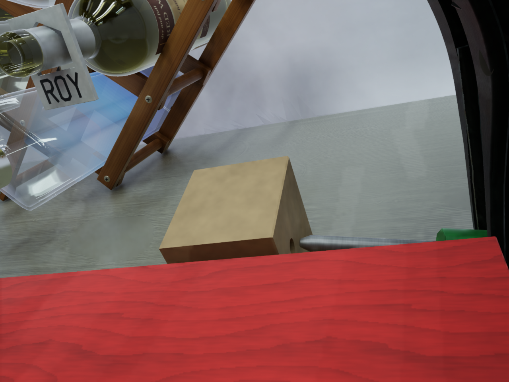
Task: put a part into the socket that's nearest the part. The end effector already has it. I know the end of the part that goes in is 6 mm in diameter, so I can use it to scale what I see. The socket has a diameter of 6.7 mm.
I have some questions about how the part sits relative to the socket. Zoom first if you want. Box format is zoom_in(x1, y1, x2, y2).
zoom_in(260, 160, 390, 290)
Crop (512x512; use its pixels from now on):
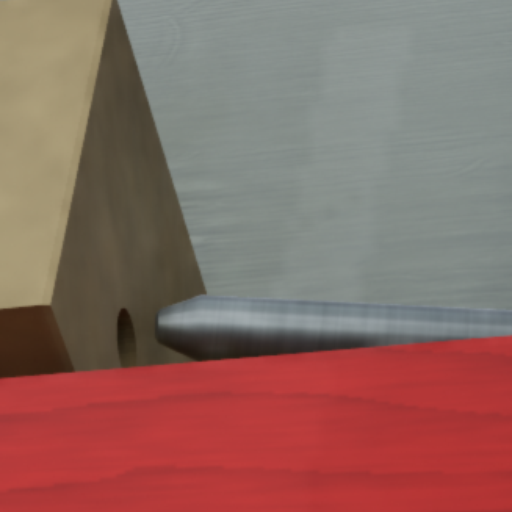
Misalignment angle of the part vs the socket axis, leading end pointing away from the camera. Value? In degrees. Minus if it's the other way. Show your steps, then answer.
If it were straight, the part would be seen about 76° from end-on
It's seen about 89° from end-on
Its tail end leans 89 - 76 = 13° farther from the camera, so its leading end points closer to the camera
So: -13
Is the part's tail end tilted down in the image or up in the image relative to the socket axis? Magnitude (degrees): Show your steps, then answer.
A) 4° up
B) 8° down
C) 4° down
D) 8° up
Leading end at (155, 326)
20 mm back along its center line: (381, 337)
If it were straight, that would be at (379, 304)
The difference has a component of 33.2 px down in the image
At about 11.48 px/mm, that's 33.2 / 11.48 = 2.9 mm
Its tail end leans asin(2.9 / 20) = 8° that way, so its leading end points up in the image
So: B
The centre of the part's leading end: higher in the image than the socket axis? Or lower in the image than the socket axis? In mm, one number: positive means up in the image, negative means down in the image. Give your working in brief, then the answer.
Leading end at (155, 326), socket at (127, 345)
Gap along the axis ≈ 2.4 mm
Pushed straight in, it lands at (129, 328)
Its miss has a component of 16.1 px up in the image
Scale that way ≈ 11.19 px/mm
Offset = 16.1 / 11.19 = 1.4 mm
So: 1.4
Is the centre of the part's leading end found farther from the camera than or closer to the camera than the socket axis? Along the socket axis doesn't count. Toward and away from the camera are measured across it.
Farther
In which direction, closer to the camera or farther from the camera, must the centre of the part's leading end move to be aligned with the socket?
Closer
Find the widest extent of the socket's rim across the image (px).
75 px
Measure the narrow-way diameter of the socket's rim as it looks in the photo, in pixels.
19 px
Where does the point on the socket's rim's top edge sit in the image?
(123, 307)
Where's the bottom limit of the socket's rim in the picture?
(130, 382)
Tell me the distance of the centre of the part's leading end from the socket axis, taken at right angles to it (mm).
2.0 mm
